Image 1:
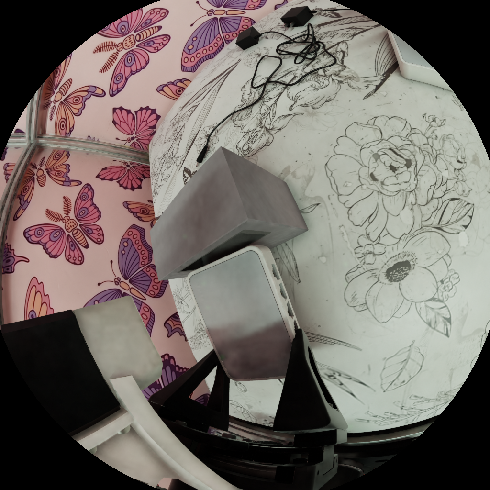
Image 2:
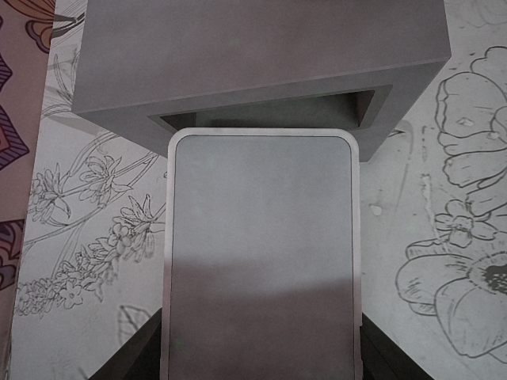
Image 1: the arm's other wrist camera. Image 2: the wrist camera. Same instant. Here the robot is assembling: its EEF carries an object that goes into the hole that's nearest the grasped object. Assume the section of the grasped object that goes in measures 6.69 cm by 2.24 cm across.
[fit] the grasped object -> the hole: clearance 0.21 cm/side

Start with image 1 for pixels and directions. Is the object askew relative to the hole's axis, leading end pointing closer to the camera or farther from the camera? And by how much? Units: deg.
5 degrees closer
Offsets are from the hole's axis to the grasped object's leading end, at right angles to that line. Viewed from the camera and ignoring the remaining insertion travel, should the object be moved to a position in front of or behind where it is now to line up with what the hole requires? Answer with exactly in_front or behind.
in_front
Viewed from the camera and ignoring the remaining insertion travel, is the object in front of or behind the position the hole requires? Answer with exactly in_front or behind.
behind
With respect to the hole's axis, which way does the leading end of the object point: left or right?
left
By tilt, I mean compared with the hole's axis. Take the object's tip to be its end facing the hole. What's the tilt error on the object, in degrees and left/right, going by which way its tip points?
3° left
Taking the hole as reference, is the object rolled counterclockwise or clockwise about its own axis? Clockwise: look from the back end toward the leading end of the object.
clockwise
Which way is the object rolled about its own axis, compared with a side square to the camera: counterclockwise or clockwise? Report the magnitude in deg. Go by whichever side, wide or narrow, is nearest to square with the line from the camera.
31 degrees counterclockwise
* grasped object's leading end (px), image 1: (223, 259)
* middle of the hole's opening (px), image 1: (218, 255)
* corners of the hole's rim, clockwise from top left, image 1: (180, 271), (240, 233), (266, 234), (205, 268)
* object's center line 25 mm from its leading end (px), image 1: (235, 290)
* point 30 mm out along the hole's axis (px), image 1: (230, 295)
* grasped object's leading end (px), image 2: (262, 136)
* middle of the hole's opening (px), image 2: (263, 122)
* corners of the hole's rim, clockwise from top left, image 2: (158, 116), (376, 89), (358, 128), (194, 143)
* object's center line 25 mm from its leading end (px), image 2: (261, 199)
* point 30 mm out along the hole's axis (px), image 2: (262, 202)
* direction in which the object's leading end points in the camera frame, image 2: [0.01, -1.00, 0.07]
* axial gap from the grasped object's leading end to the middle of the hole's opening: 3.1 mm
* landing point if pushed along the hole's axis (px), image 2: (262, 129)
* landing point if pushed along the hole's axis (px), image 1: (222, 255)
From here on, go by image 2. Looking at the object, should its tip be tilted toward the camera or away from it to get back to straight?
away
